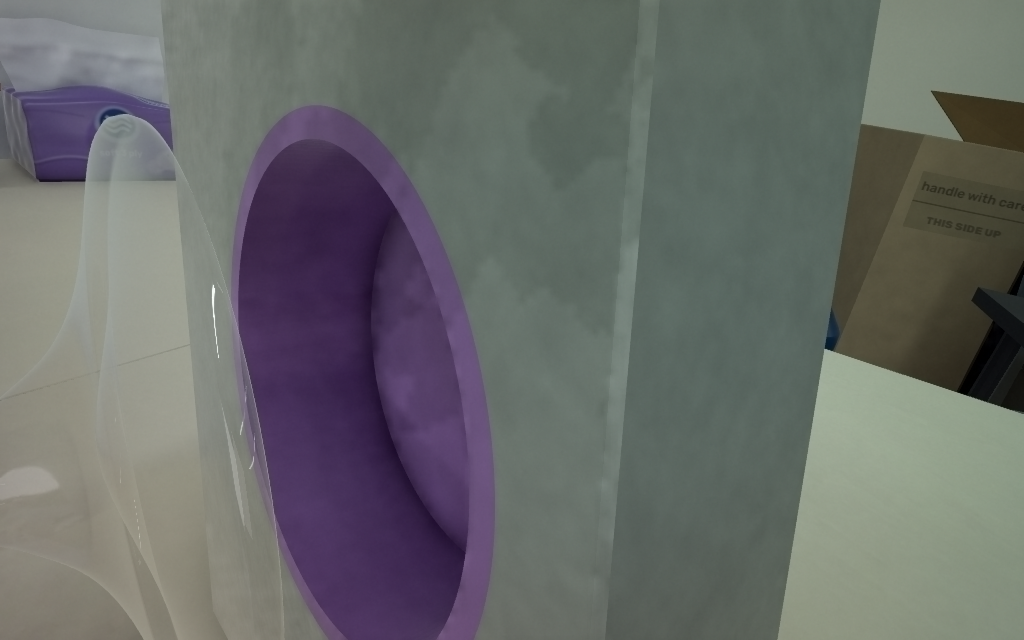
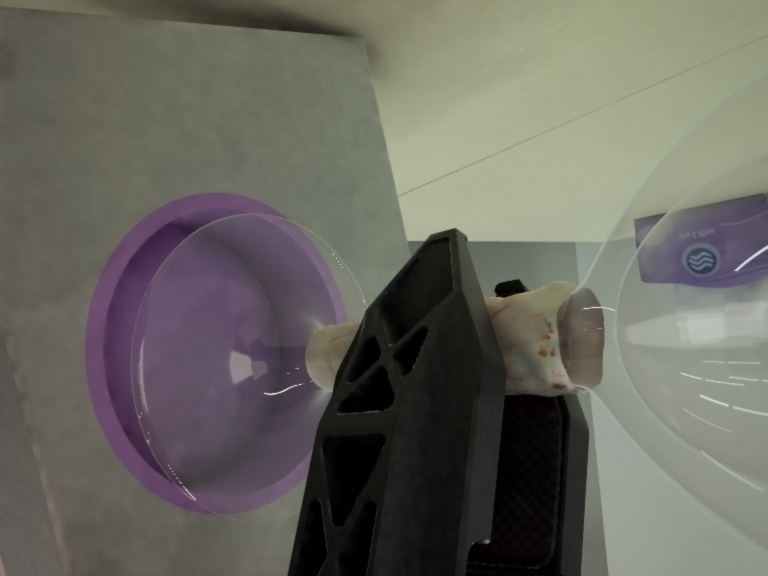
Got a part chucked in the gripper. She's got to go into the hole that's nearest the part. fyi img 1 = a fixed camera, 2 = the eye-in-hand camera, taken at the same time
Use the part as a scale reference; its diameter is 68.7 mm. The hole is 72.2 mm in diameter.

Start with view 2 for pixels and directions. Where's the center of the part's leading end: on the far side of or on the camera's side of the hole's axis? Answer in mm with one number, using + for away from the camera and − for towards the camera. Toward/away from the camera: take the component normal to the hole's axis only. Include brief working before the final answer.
View 2: leading end at (269, 363), hole at (238, 349)
View 1: leading end at (169, 438), hole at (319, 400)
Let g be the gap along the axis, d the offset away from view 2's camera, and s the offset downward in view 2
s ≈ 4.1 mm
In view 2 it looks 6.5 mm out along the axis: 0.6 g + 0.8 d - 0.01 s = 6.5
In view 1 it looks 16.3 mm out along the axis: 0.93 g + 0.3 d - 0.2 s = 16.3
Solving: g = 20.8 mm, d = -7.4 mm
So: -7.4

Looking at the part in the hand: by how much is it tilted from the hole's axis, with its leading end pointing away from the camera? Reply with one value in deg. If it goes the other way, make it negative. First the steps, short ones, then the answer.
Leading end at (269, 363)
50 mm back along its center line: (443, 350)
If it were straight, that would be at (445, 351)
The difference has a component of 1.2 px towards the camera
At about 3.34 px/mm, that's 1.2 / 3.34 = 0.4 mm
Its tail end leans asin(0.4 / 50) = 0° that way
So: 0

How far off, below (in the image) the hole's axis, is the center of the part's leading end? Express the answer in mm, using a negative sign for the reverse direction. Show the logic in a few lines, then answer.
Leading end at (269, 363), hole at (238, 349)
Gap along the axis ≈ 20.7 mm
Pushed straight in, it lands at (215, 367)
Its miss has a component of 16.4 px down in the image
Scale that way ≈ 4.02 px/mm
Offset = 16.4 / 4.02 = 4.1 mm
So: 4.1

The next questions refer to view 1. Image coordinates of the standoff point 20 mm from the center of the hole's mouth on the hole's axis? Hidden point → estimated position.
(163, 433)

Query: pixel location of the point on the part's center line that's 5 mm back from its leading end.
(117, 450)

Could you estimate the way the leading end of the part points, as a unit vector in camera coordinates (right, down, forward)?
[0.76, -0.13, 0.64]

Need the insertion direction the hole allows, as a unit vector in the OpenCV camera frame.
[0.76, -0.12, 0.64]

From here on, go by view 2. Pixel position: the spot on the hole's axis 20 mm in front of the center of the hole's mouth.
(290, 344)

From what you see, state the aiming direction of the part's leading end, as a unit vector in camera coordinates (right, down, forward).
[-0.74, 0.12, 0.67]

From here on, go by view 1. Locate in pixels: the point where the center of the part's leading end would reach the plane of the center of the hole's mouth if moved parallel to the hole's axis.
(344, 400)
